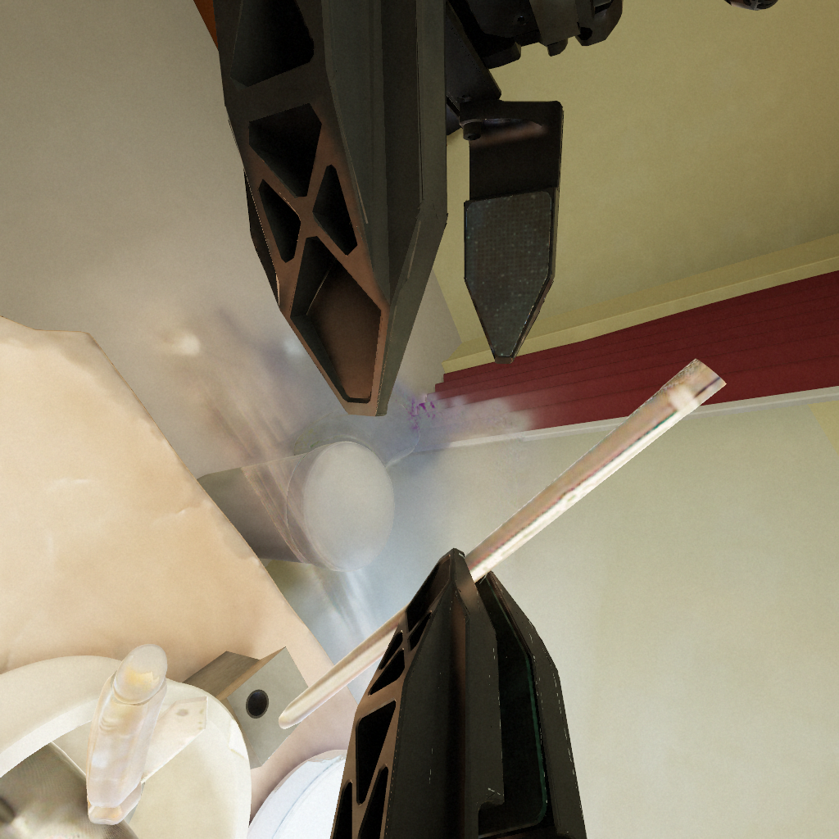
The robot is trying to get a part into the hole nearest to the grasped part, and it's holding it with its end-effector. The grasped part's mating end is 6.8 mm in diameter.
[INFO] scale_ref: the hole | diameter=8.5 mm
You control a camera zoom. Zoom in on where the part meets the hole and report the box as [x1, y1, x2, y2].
[200, 630, 380, 810]
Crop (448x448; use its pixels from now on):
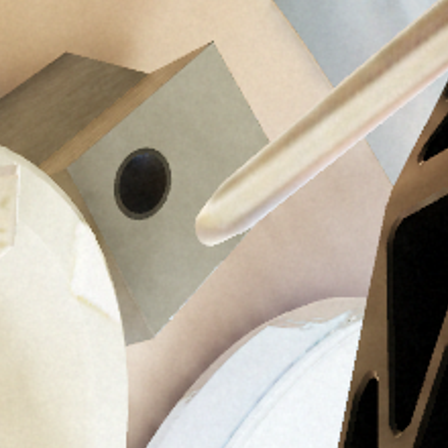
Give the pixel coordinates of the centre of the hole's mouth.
(143, 183)
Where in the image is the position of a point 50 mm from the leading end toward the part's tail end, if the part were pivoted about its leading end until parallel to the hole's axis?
(432, 146)
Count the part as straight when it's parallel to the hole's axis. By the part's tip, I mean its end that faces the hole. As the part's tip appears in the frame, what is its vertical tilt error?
Tip tilted down
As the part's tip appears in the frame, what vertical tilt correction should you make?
Tip tilted up
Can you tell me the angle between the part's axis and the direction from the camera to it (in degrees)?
31°
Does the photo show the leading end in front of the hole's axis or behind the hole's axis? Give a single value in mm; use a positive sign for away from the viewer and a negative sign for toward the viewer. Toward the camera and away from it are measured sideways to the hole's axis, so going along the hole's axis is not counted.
-8.2
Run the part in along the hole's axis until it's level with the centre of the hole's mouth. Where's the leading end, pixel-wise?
(102, 264)
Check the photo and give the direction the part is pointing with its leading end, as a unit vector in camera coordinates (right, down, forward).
[-0.61, 0.68, 0.40]
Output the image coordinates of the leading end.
(210, 225)
